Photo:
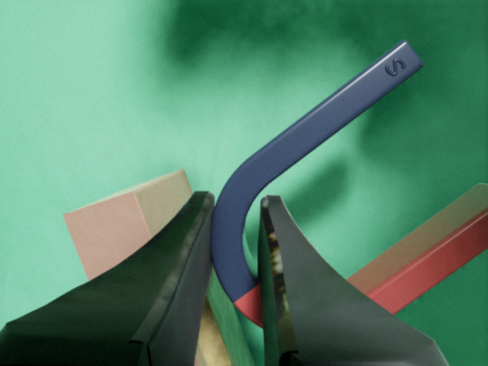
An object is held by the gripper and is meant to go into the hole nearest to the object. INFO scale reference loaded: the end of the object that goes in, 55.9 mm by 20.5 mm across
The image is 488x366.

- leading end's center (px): (233, 290)
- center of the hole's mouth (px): (200, 309)
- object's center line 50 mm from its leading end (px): (369, 190)
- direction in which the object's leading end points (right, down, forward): [-0.79, 0.60, 0.07]
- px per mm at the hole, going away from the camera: 0.9
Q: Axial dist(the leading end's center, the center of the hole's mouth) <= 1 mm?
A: no
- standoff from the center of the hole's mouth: 19.1 mm
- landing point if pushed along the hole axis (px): (175, 307)
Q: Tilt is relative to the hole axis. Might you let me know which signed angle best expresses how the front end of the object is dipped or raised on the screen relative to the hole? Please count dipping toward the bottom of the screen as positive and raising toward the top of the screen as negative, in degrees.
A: +20°
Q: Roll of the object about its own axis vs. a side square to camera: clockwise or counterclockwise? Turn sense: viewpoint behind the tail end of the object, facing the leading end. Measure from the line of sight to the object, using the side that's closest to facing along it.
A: counterclockwise
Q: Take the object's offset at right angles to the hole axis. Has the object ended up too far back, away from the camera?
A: No
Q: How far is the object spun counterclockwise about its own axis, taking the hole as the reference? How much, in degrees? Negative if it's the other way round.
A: -2
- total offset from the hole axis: 22.3 mm
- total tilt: 20 deg
